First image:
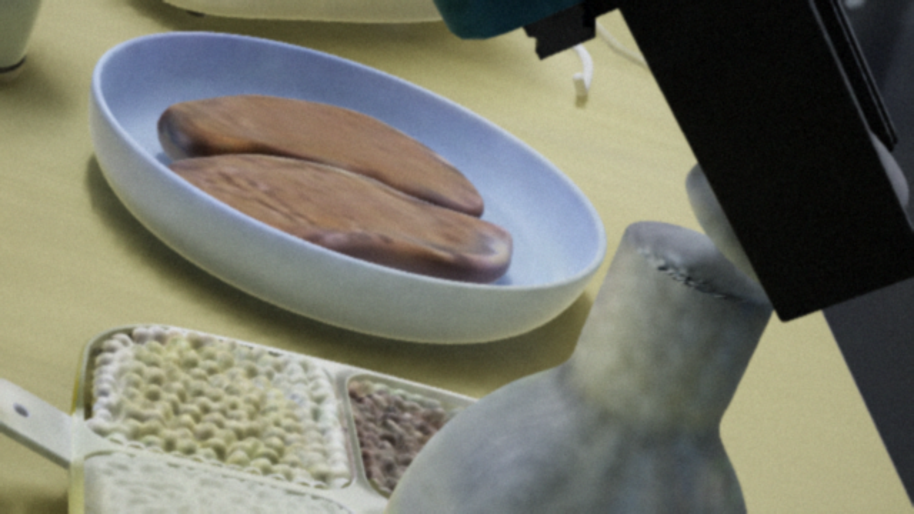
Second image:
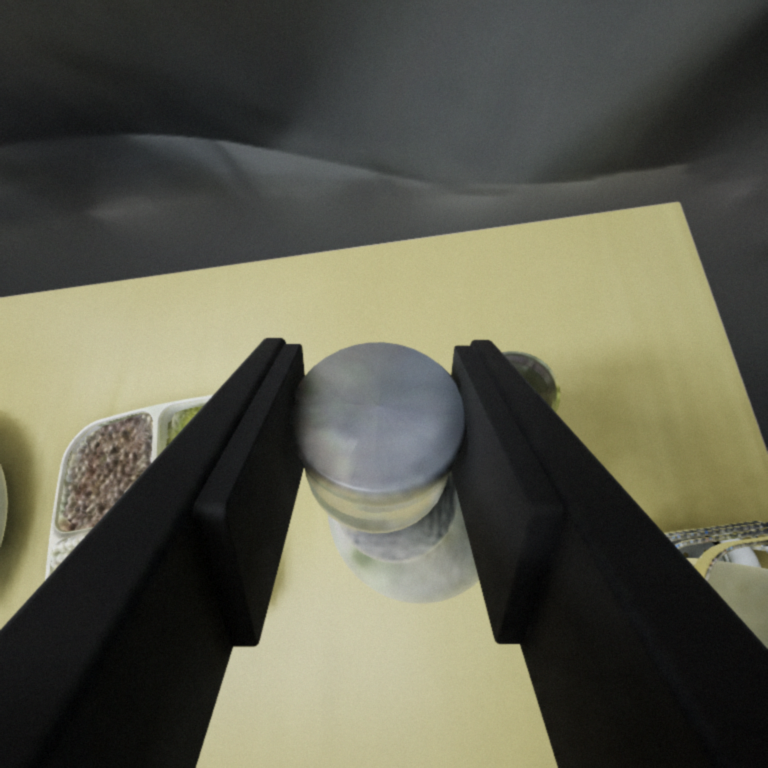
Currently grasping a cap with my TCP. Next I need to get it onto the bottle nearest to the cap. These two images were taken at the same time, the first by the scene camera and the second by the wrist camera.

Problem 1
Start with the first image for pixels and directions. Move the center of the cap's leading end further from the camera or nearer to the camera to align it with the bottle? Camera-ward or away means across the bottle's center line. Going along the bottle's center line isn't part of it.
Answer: Nearer

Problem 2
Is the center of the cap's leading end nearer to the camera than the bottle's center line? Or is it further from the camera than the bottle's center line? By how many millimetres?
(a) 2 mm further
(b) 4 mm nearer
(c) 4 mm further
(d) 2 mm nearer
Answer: c

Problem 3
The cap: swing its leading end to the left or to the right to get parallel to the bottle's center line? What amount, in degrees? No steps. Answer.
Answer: Right, 18°

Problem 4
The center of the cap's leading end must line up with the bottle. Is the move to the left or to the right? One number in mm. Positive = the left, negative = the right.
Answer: 5

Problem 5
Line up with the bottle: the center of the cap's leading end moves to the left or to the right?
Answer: Left

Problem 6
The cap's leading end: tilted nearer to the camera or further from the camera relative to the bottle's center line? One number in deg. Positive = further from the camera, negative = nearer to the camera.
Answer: 6

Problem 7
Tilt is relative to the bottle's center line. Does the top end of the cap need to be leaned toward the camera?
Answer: No
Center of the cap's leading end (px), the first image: [750, 236]
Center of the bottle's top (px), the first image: [702, 262]
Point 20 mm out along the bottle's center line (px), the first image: [751, 153]
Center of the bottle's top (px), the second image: [393, 494]
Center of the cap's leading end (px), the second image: [377, 462]
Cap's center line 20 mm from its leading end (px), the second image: [378, 413]
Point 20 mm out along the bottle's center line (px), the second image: [377, 488]
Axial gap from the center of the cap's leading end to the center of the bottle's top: 6 mm
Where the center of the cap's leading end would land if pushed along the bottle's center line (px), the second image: [382, 465]
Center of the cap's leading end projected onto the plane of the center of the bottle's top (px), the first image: [735, 267]

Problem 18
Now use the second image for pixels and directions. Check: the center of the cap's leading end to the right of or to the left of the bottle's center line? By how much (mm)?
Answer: Left, 3 mm
